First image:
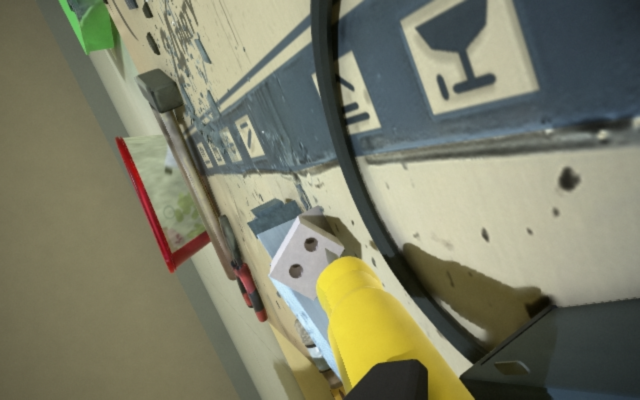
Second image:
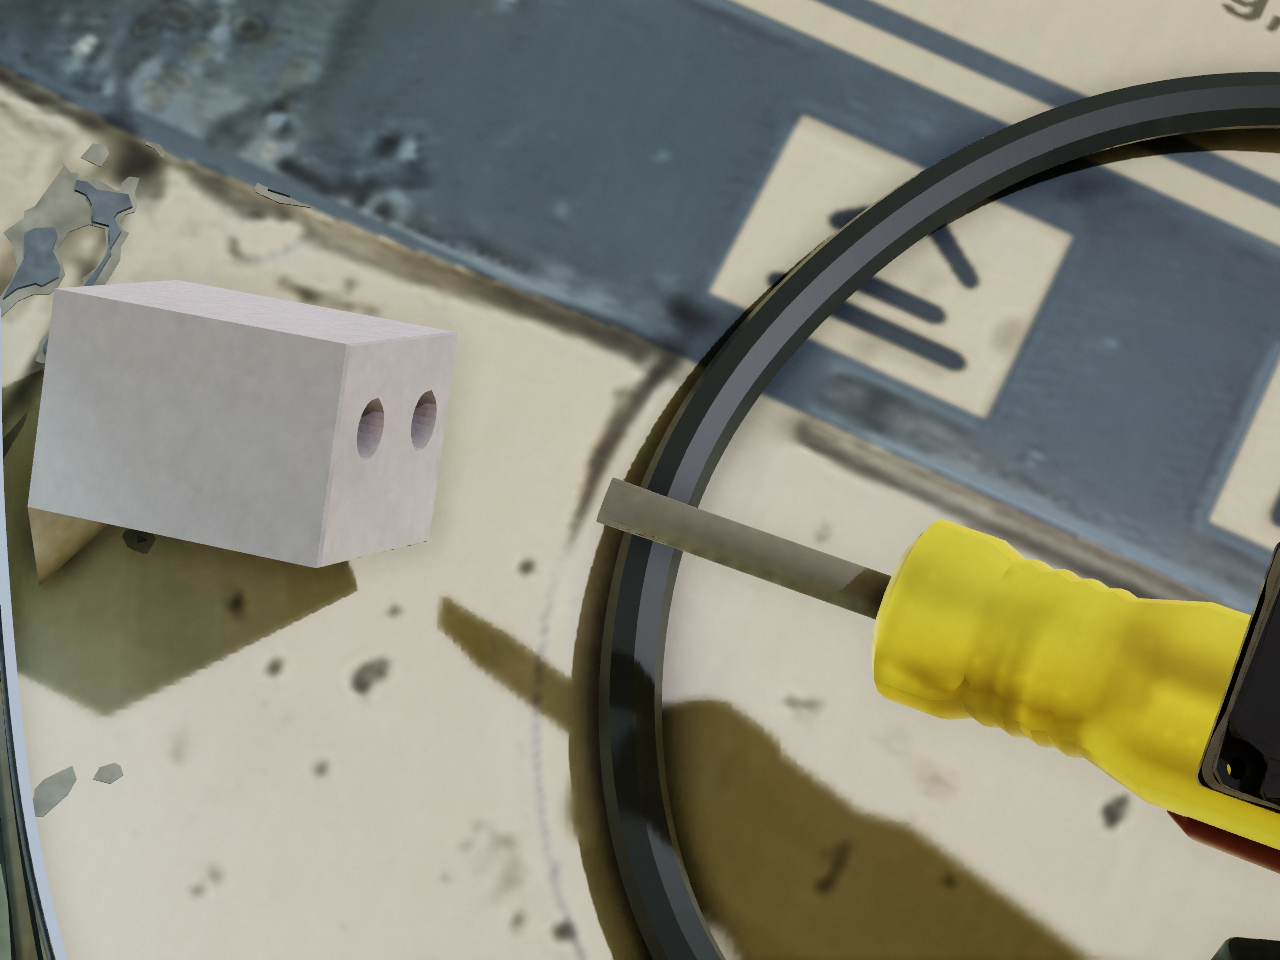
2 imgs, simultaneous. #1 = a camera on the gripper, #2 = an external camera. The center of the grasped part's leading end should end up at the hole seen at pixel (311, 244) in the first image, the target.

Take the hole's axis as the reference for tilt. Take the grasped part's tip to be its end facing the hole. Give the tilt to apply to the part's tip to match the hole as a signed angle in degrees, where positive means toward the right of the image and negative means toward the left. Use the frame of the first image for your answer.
+4°
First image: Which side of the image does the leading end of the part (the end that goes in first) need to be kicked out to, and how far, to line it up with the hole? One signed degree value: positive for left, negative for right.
-4°
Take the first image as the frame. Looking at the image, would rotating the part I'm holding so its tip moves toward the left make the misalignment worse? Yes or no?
Yes
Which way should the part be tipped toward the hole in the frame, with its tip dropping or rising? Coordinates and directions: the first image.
dropping
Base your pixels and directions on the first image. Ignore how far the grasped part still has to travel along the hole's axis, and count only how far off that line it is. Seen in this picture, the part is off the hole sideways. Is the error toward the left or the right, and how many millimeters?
Toward the right, 8 mm
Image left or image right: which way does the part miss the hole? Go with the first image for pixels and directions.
Image right
